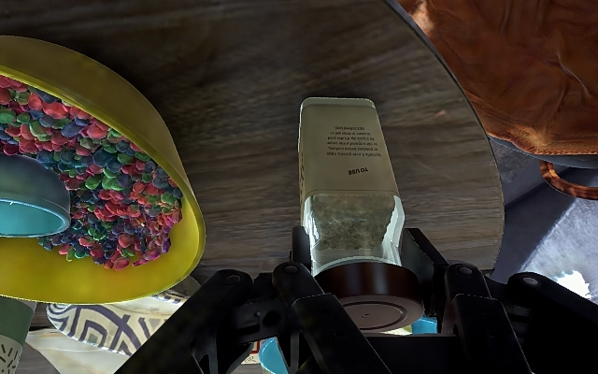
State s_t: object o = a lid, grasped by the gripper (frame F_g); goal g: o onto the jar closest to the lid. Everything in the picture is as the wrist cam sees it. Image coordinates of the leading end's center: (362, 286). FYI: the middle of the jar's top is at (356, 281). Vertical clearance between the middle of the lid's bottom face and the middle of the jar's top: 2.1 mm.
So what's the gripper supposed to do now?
Swing the lid's rear end 4° to the near side, pivoting on its leading end. Move the lid 2 mm left. Then push it straight on.
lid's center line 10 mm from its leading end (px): (364, 310)
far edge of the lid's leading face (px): (364, 306)
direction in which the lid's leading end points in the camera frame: [0.00, -0.78, 0.62]
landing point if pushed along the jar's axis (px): (361, 281)
